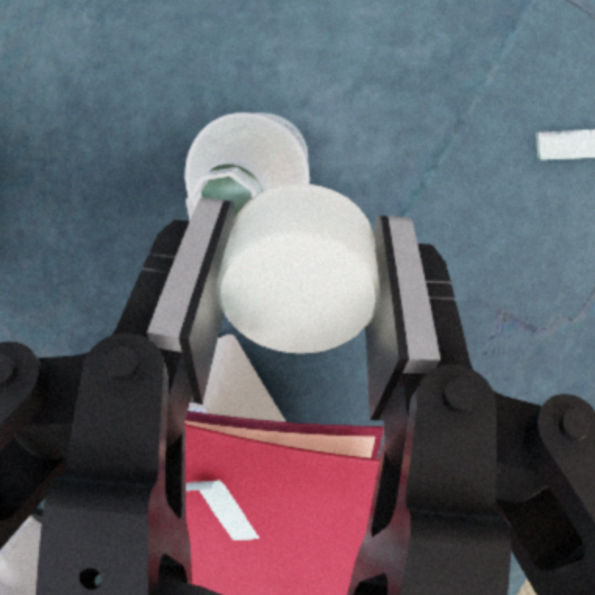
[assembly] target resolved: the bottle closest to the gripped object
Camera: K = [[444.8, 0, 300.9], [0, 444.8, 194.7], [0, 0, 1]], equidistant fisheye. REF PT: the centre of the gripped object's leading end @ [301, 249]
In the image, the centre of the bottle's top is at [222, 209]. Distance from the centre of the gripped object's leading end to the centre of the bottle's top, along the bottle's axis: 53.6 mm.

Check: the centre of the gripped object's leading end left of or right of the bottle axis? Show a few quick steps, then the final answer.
Leading end at [301, 249], bottle at [222, 209]
Gap along the axis ≈ 53.6 mm
Pushed straight on, it lands at [303, 200]
Its miss has a component of 81.4 px right
Scale that way ≈ 2.97 px/mm
Offset = 81.4 / 2.97 = 27.4 mm
Answer: right

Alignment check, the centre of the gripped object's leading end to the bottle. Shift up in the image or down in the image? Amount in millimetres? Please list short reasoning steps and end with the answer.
Leading end at [301, 249], bottle at [222, 209]
Gap along the axis ≈ 53.6 mm
Pushed straight on, it lands at [303, 200]
Its miss has a component of 9.4 px up in the image
Scale that way ≈ 2.93 px/mm
Offset = 9.4 / 2.93 = 3.2 mm
Answer: 3.2 mm down

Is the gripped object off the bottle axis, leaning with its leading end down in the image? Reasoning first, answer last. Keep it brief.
Leading end at [301, 249]
10 mm back along its center line: [299, 278]
If it were straight, that would be at [300, 264]
The difference has a component of 14.7 px down in the image
At about 4.78 px/mm, that's 14.7 / 4.78 = 3.1 mm
Its rear end leans asin(3.1 / 10) = 18° that way, so its leading end points up in the image
Answer: no
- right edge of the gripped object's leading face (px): [374, 250]
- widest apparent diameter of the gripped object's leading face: 146 px
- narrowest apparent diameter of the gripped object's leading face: 119 px
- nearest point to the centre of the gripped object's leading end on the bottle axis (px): [178, 261]
